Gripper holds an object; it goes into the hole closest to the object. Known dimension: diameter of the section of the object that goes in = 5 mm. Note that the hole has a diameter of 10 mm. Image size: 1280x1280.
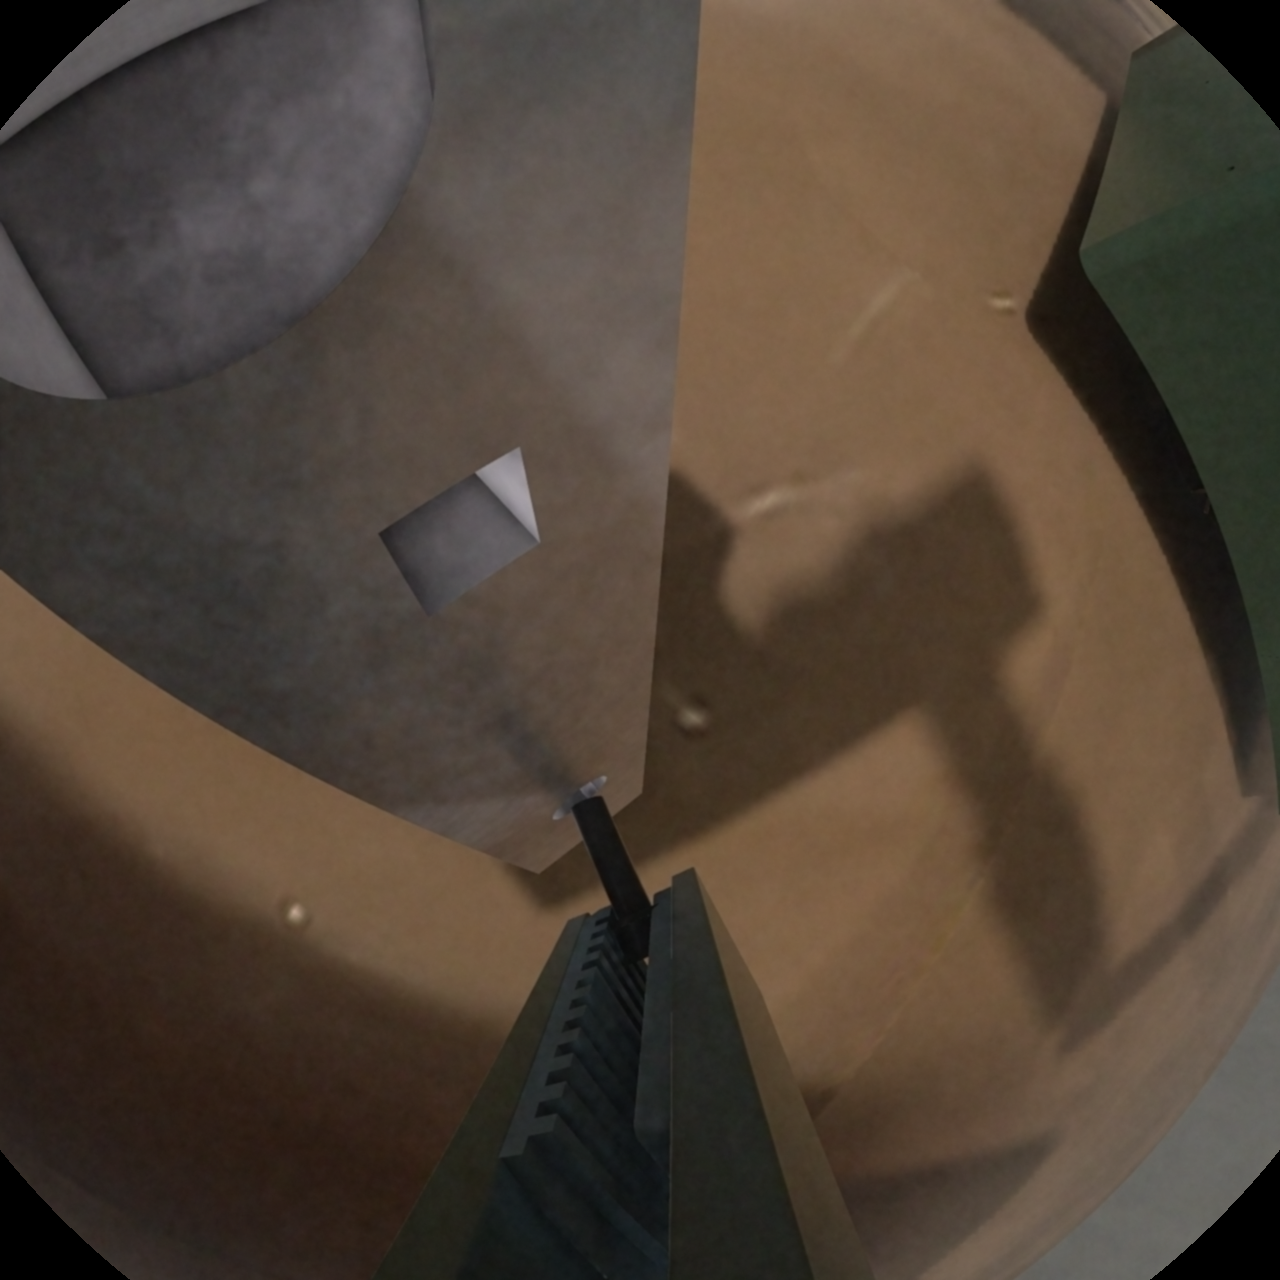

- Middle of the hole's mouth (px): [579, 798]
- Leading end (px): [586, 803]
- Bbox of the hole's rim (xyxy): [552, 776, 606, 819]
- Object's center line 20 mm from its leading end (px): [644, 933]
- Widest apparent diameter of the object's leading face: 35 px
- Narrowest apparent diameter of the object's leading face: 9 px
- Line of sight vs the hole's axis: 78 degrees
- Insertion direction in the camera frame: [-0.64, -0.69, 0.34]
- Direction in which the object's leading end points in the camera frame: [-0.40, -0.79, 0.46]
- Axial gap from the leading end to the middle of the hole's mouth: 2 mm
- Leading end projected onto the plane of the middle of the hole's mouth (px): [579, 794]
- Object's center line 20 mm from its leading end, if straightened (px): [680, 911]
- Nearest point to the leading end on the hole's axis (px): [586, 806]
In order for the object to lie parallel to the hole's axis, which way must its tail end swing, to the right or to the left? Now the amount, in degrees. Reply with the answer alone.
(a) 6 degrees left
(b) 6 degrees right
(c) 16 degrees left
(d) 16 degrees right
d
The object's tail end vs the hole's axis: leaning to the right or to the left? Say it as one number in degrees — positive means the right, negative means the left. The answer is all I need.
-16
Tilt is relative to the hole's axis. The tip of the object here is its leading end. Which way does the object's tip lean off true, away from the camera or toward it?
Away
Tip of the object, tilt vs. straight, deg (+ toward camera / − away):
-4°
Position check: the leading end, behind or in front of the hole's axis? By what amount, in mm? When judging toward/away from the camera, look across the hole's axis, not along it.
In front, 2 mm
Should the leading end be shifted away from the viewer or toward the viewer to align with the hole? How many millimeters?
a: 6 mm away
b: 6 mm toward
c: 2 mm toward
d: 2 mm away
d
